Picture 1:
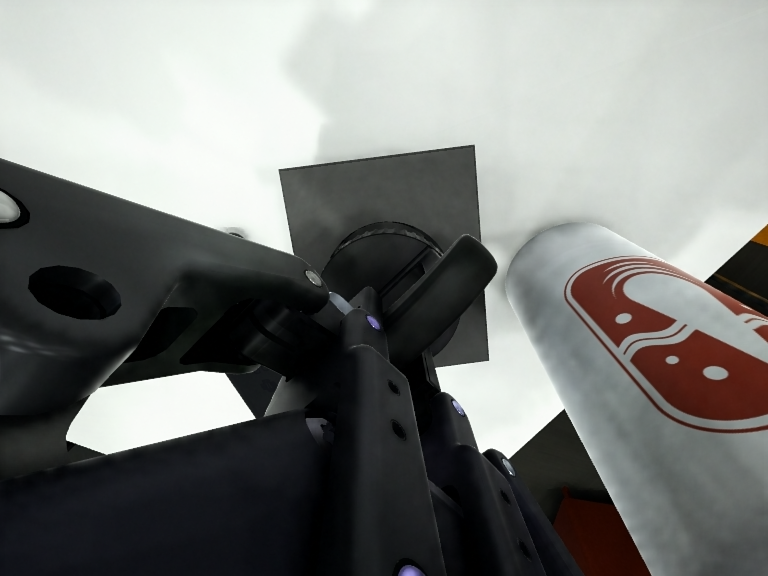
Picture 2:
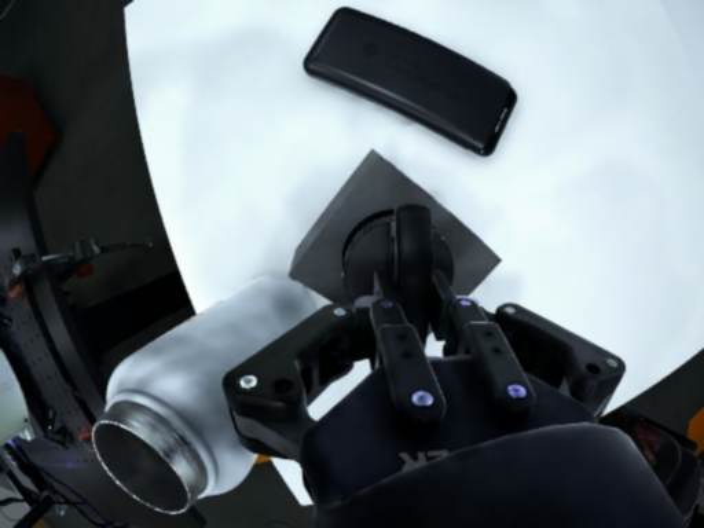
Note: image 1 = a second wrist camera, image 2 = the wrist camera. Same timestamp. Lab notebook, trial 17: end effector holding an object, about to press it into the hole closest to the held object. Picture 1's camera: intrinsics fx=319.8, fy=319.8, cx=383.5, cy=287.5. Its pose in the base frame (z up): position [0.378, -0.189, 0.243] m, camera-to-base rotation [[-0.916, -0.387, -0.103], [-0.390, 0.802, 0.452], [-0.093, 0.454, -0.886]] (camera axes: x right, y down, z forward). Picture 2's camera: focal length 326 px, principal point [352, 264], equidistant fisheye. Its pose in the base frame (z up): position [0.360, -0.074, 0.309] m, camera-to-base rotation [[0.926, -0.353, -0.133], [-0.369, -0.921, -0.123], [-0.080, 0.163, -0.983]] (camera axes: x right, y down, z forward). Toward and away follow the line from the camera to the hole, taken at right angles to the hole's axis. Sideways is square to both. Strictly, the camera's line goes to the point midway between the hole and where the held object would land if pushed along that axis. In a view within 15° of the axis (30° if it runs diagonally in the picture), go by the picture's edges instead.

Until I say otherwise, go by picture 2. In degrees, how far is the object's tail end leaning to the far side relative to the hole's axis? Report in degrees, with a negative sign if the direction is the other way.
-8

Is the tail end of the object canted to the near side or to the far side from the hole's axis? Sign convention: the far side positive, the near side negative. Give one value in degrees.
-8
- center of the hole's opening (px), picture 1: [388, 287]
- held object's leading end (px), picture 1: [389, 292]
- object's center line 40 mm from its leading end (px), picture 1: [386, 322]
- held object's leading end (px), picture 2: [395, 264]
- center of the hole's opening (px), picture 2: [393, 259]
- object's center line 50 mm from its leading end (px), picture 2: [408, 294]
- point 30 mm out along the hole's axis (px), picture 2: [400, 279]
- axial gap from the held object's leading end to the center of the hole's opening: 11 mm
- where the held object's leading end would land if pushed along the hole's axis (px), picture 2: [393, 258]
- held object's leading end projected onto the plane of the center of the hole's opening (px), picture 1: [388, 288]

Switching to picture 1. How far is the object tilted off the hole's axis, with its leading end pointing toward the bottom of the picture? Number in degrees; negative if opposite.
-7
